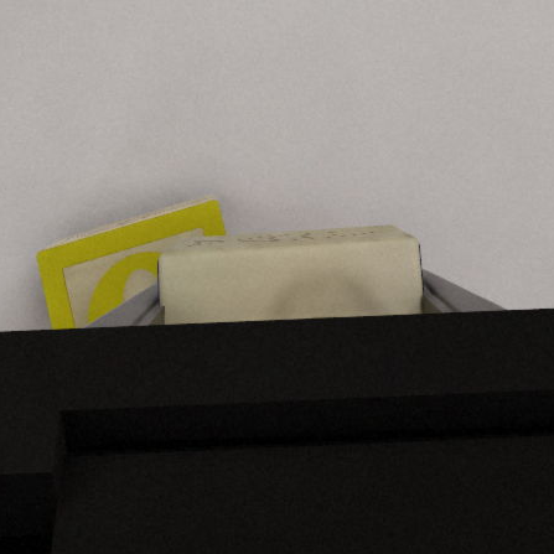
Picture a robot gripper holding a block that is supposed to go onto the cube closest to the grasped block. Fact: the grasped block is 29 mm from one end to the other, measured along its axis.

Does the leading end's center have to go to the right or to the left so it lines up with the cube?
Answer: left

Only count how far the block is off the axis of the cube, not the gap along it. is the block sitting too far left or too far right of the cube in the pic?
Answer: too far right

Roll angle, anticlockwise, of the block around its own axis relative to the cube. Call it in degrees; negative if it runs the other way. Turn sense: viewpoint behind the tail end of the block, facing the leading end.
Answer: -12

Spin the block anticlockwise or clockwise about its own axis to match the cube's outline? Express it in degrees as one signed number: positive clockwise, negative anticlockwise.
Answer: -12

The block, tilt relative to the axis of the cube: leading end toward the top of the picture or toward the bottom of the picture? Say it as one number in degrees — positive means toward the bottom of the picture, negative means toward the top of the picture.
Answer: 1

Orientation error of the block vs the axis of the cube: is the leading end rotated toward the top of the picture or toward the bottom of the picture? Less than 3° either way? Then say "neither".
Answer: neither

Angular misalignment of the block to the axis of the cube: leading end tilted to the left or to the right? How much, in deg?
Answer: 4° right

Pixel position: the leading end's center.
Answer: [293, 349]

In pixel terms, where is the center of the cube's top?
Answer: [149, 321]

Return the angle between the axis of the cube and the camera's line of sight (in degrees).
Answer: 7

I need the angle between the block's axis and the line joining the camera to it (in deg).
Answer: 8

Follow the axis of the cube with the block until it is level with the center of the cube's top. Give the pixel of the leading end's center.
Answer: [277, 316]
